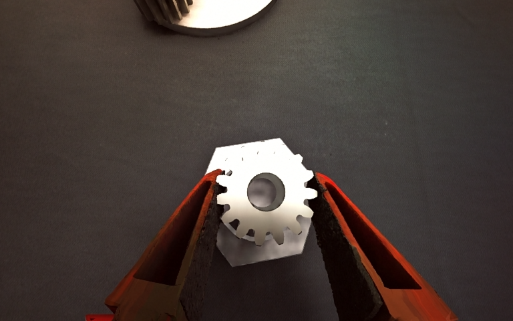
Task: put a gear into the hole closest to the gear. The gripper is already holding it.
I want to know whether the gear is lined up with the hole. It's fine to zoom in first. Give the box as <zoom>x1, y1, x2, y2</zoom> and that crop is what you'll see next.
<zoom>140, 100, 320, 280</zoom>
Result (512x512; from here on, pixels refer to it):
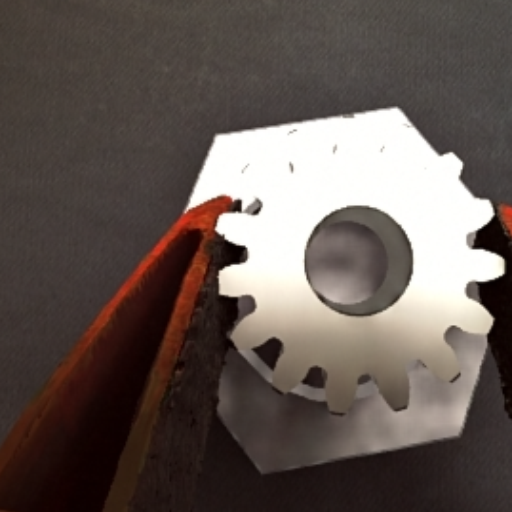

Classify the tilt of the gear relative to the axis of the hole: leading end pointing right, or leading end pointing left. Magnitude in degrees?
left, 1°

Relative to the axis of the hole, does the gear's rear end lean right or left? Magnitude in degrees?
right, 1°

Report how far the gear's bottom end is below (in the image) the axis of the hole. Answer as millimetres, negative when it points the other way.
-3.5

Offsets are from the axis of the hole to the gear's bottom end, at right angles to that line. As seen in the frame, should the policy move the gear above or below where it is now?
Below

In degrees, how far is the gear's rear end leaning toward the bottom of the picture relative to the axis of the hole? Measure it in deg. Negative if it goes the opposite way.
0
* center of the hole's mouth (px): [333, 280]
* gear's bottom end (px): [347, 262]
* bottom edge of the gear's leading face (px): [347, 382]
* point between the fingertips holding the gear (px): [352, 250]
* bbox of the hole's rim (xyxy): [219, 168, 448, 400]
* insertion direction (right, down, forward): [-0.03, 0.16, 0.99]
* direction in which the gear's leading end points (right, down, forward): [-0.04, 0.17, 0.99]

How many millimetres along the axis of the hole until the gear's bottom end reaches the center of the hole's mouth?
Can't tell exactly from nearly end-on: about 0 to 9 mm. A side view would help.
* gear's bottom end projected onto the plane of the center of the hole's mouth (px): [345, 262]
